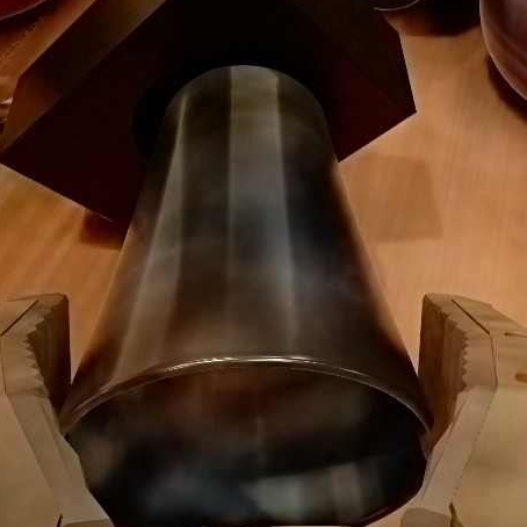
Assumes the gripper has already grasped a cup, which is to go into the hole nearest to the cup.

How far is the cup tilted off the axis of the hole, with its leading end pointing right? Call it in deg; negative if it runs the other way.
0
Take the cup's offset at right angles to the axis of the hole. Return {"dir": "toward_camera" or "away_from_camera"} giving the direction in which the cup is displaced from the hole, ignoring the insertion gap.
{"dir": "toward_camera"}
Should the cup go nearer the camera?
No
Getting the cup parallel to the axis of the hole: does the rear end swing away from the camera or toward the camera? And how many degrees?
6 degrees away
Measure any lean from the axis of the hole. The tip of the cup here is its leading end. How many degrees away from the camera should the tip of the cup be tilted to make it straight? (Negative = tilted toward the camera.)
-6°
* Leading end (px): [245, 129]
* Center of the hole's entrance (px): [222, 131]
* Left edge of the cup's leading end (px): [164, 127]
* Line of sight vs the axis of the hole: 44 degrees
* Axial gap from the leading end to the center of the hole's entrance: 4.3 mm
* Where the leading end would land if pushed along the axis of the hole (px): [245, 119]
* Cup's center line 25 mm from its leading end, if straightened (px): [245, 192]
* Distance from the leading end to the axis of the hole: 8.9 mm
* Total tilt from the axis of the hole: 6 degrees
